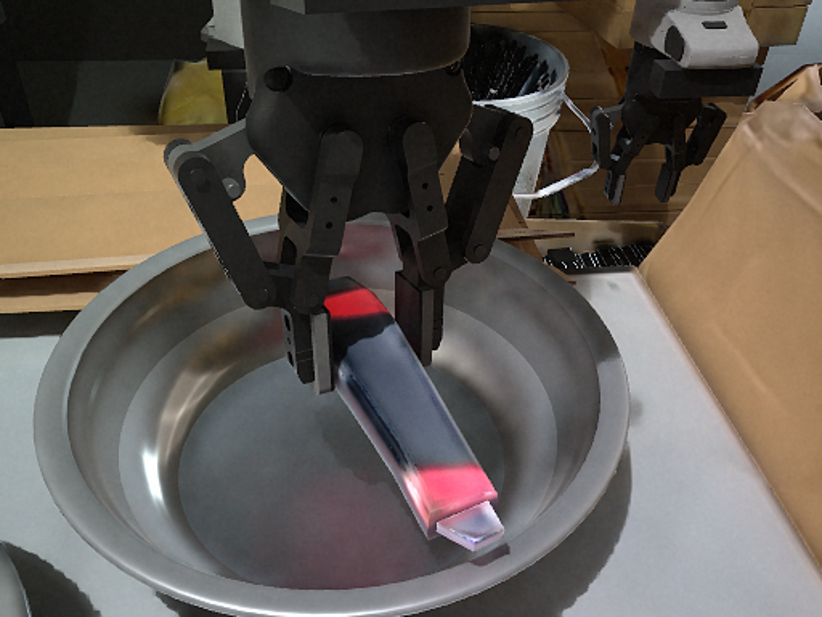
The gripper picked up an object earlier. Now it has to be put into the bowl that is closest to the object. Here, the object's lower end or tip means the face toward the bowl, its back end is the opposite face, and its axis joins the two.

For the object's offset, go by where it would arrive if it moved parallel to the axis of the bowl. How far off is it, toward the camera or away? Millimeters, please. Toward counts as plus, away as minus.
+38.4 mm
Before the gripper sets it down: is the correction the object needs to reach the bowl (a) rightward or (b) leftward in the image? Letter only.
b
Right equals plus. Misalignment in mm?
19.4 mm
